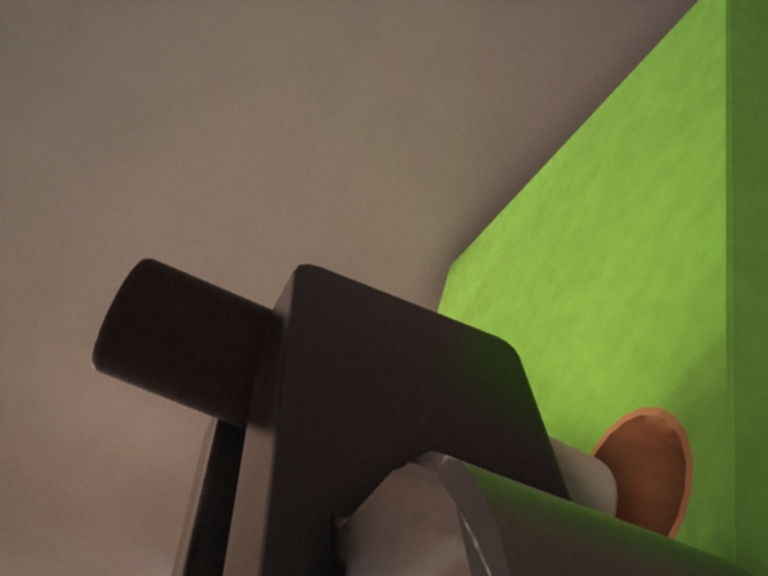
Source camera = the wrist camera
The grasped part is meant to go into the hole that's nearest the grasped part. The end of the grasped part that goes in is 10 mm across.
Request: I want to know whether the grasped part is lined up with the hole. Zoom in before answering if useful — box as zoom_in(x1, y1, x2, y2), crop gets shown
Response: zoom_in(518, 326, 768, 576)
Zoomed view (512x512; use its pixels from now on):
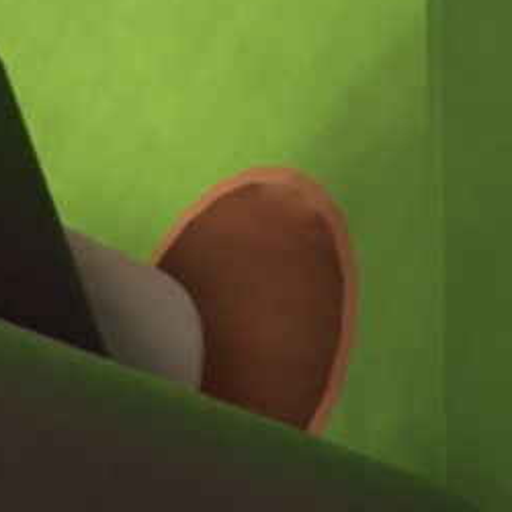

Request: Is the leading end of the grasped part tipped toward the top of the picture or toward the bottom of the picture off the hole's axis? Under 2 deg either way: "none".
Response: none

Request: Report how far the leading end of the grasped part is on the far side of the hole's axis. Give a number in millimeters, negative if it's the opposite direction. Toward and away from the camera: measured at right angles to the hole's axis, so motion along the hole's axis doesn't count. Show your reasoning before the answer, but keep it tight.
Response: Leading end at (135, 383), hole at (221, 340)
Gap along the axis ≈ 2.9 mm
Pushed straight in, it lands at (189, 406)
Its miss has a component of 8.2 px to the far side
Scale that way ≈ 13.26 px/mm
Offset = 8.2 / 13.26 = 0.6 mm
Answer: 0.6

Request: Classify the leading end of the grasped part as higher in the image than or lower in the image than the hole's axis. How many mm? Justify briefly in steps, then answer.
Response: Leading end at (135, 383), hole at (221, 340)
Gap along the axis ≈ 2.9 mm
Pushed straight in, it lands at (189, 406)
Its miss has a component of 72.8 px toward the bottom of the picture
Scale that way ≈ 22.45 px/mm
Offset = 72.8 / 22.45 = 3.2 mm
Answer: Lower, 3.2 mm
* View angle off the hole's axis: 57 deg
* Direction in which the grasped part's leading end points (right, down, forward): [0.88, 0.44, 0.20]
